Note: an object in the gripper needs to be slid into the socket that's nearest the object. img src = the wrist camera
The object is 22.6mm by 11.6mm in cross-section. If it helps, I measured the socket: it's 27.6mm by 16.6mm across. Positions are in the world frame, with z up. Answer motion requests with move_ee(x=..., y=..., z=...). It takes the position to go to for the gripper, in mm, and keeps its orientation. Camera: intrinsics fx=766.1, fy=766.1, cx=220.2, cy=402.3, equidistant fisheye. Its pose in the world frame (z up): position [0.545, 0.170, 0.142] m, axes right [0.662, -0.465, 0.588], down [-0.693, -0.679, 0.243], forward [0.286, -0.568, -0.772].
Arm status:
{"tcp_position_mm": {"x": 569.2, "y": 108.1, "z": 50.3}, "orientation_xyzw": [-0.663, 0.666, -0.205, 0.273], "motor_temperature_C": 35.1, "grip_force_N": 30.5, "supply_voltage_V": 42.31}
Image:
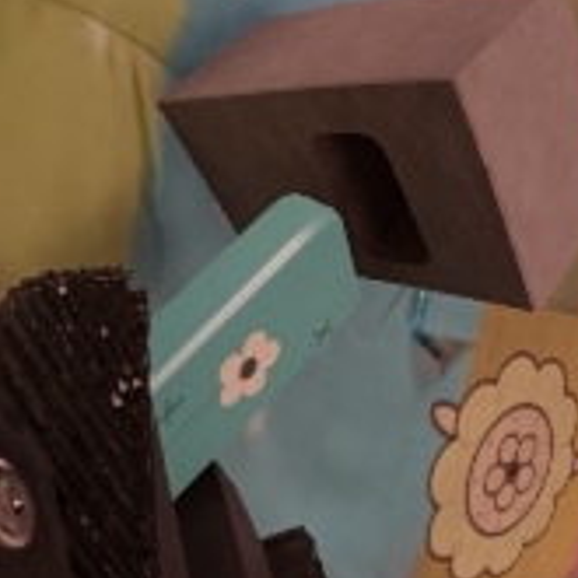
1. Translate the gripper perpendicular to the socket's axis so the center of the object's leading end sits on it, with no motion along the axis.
move_ee(x=569.2, y=108.3, z=50.4)
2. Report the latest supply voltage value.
42.31 V
